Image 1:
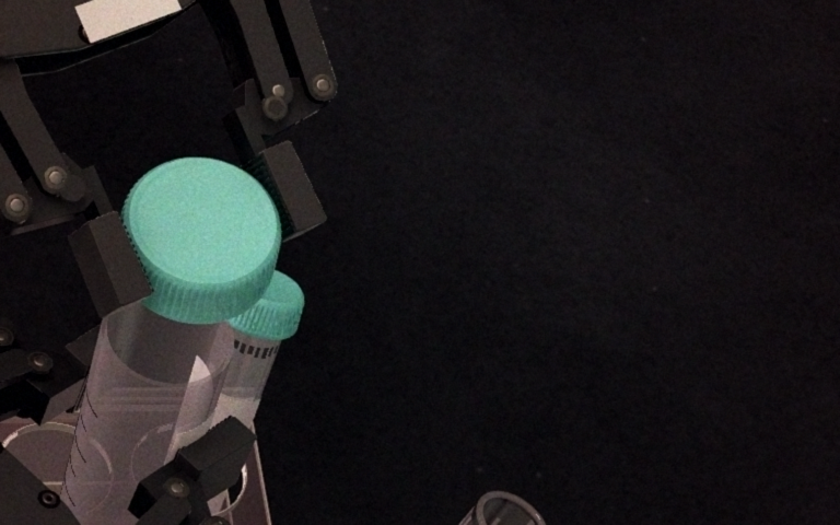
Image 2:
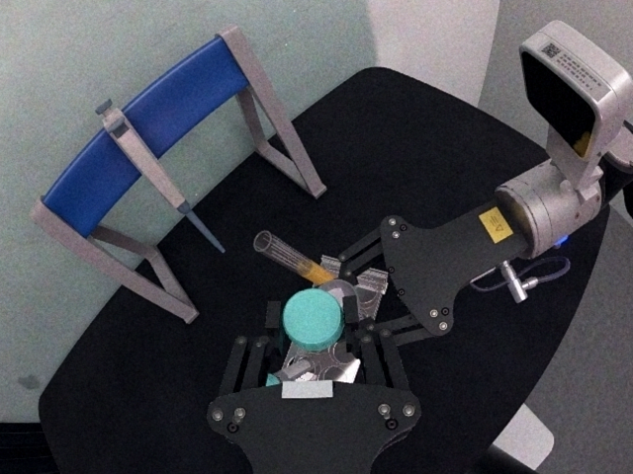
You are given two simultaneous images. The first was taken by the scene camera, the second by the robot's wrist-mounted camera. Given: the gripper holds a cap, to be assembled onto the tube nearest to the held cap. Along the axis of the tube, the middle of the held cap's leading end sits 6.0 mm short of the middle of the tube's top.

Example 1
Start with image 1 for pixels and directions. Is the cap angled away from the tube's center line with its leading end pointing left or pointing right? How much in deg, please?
1° right
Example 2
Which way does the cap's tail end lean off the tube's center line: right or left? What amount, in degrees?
1° left
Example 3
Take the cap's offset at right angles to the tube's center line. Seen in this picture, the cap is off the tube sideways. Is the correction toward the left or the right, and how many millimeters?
Toward the left, 1 mm
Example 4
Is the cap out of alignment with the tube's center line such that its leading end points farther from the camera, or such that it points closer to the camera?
farther
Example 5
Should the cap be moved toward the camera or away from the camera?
toward the camera
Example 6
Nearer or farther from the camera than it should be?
farther
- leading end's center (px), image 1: [194, 254]
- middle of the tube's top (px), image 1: [168, 334]
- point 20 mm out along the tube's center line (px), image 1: [185, 273]
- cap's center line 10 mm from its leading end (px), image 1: [200, 229]
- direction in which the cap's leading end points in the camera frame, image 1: [-0.20, 0.52, 0.83]
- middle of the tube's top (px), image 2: [335, 301]
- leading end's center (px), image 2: [314, 322]
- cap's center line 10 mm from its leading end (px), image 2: [312, 317]
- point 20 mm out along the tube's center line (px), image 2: [330, 293]
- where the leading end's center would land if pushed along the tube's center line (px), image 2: [316, 323]
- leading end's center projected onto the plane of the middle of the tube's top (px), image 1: [189, 272]
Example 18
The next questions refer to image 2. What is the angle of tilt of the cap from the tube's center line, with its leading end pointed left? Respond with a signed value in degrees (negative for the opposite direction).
6
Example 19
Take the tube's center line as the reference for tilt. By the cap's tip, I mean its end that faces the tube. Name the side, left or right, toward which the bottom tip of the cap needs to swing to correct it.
right
